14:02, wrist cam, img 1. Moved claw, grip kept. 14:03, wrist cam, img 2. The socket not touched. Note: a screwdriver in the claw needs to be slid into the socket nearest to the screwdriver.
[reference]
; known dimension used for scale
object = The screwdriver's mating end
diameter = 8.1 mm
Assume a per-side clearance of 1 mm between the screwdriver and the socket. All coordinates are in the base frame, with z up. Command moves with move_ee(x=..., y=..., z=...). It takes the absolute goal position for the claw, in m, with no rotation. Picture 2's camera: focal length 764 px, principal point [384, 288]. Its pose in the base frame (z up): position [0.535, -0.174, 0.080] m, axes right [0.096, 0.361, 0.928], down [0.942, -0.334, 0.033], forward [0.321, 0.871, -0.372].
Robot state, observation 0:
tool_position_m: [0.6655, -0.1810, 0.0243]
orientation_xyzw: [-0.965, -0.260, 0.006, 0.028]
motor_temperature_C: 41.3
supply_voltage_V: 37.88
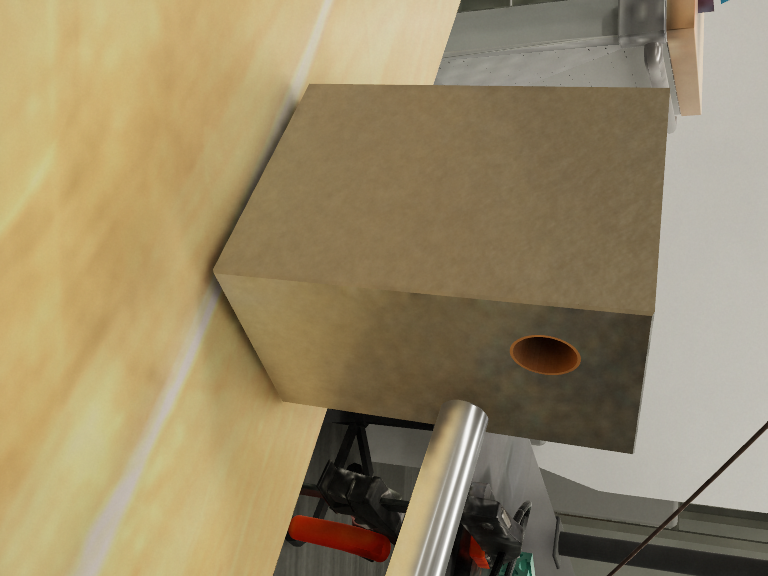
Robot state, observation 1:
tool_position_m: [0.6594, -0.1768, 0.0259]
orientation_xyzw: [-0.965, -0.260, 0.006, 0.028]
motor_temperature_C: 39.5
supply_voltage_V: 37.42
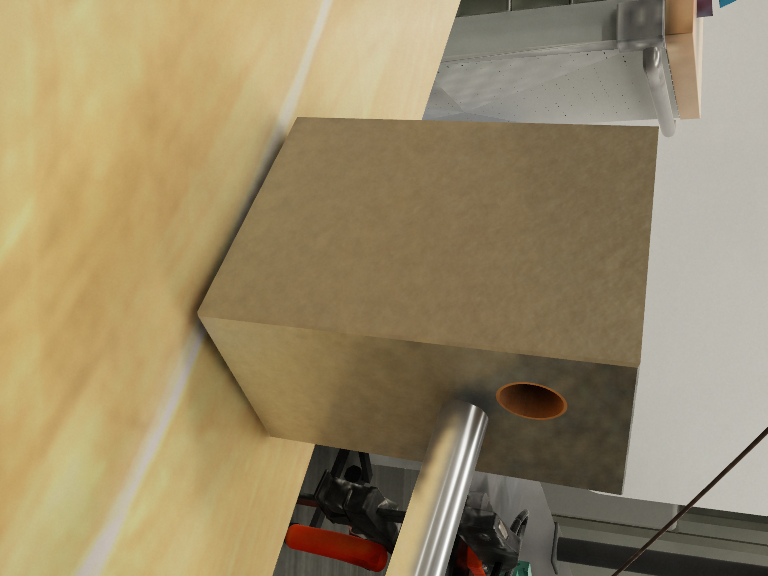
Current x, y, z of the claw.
[0.6594, -0.1768, 0.0259]

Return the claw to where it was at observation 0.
move_ee(x=0.6655, y=-0.1810, z=0.0243)
